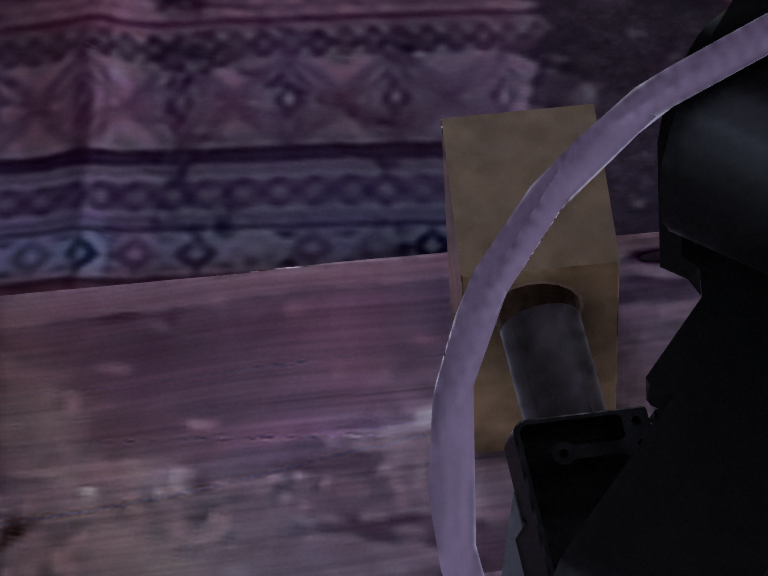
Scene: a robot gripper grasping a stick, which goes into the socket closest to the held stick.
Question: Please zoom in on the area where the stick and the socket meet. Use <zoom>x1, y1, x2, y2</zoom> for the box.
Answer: <zoom>410, 240, 610, 440</zoom>
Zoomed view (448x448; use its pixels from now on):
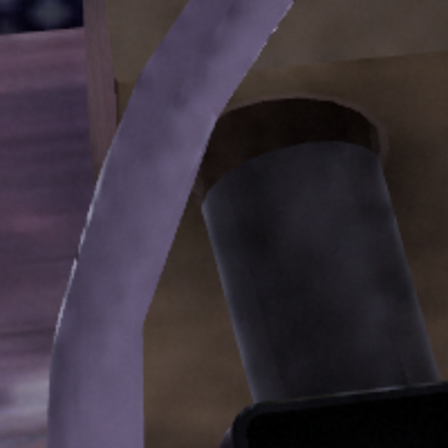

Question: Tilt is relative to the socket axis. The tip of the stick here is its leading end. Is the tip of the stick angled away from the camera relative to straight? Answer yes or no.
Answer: no

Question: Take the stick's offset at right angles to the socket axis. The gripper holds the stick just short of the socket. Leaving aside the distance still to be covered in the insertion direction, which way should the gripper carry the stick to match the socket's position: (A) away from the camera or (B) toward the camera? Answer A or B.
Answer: A

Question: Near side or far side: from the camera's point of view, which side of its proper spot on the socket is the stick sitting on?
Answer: Near side

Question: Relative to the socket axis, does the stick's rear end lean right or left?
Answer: Right

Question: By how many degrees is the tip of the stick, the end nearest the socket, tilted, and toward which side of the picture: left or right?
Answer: 7° to the left
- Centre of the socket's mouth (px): (281, 156)
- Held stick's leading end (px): (291, 188)
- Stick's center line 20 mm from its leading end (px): (331, 327)
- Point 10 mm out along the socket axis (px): (291, 221)
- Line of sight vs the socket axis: 54°
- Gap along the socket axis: 6.2 mm
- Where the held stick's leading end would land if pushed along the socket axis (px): (285, 149)
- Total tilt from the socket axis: 11°
